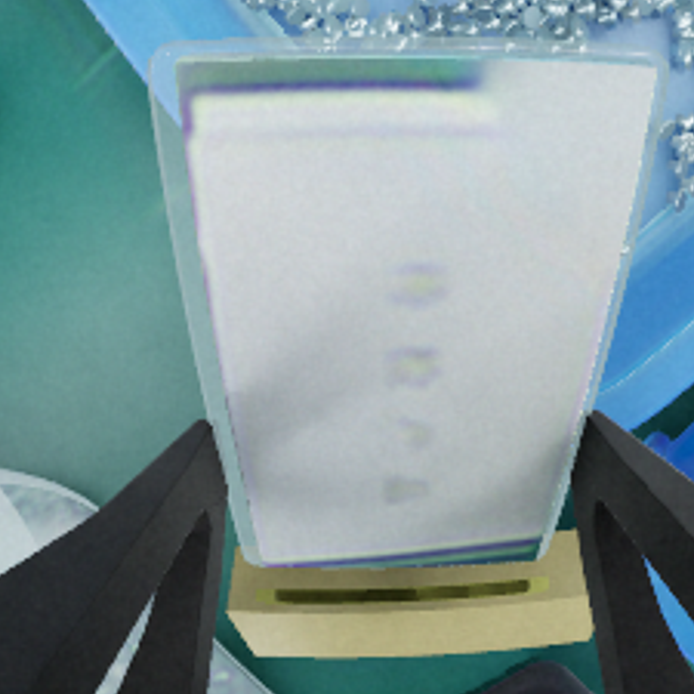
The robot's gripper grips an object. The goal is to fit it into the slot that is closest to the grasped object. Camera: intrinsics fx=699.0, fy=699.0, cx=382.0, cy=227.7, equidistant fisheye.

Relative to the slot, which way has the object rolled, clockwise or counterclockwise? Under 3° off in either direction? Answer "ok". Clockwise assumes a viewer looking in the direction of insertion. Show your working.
Across its leading end, its midline runs from (247, 562) to (541, 557)
Matched to the slot, that would run from (248, 559) to (542, 559)
So it's rolled about 1° counterclockwise
Answer: ok
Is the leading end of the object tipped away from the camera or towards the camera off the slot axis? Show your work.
If it were straight, the object would be seen about 28° from end-on
It's seen about 31° from end-on
Its tail end leans 31 - 28 = 3° away from the camera, so its leading end points towards the camera
Answer: towards
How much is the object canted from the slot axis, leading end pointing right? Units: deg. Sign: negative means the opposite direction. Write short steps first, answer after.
Leading end at (395, 564)
50 mm back along its center line: (403, 388)
If it were straight, that would be at (371, 401)
The difference has a component of 32.9 px right
At about 6.95 px/mm, that's 32.9 / 6.95 = 4.7 mm
Its tail end leans asin(4.7 / 50) = 5° that way, so its leading end points left
Answer: -5
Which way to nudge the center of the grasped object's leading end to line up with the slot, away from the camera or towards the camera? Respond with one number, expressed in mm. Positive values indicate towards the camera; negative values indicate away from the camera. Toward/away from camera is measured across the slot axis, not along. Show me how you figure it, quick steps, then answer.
Leading end at (395, 564), slot at (401, 595)
Gap along the axis ≈ 28.6 mm
Pushed straight in, it lands at (404, 620)
Its miss has a component of 25.1 px towards the camera
Scale that way ≈ 3.76 px/mm
Offset = 25.1 / 3.76 = 6.7 mm
Answer: -6.7
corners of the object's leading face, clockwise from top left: (248, 556), (540, 551), (542, 562), (246, 568)
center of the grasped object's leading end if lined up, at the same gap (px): (392, 536)
